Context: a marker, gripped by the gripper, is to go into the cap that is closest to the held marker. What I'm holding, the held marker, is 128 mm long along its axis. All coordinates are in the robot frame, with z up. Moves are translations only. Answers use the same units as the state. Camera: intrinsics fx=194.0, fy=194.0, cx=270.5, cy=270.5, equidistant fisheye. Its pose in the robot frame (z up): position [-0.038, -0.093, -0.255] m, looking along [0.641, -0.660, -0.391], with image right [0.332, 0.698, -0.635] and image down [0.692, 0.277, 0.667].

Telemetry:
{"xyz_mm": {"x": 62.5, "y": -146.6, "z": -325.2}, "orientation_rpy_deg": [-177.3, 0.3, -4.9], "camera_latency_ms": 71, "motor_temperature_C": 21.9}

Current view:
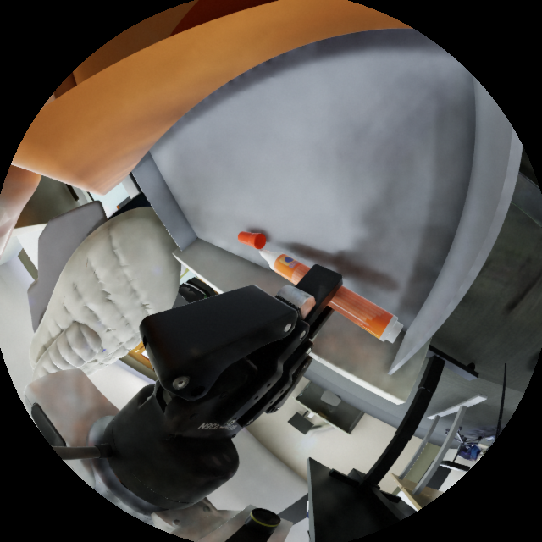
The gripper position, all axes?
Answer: {"x": 62.5, "y": -146.6, "z": -325.2}
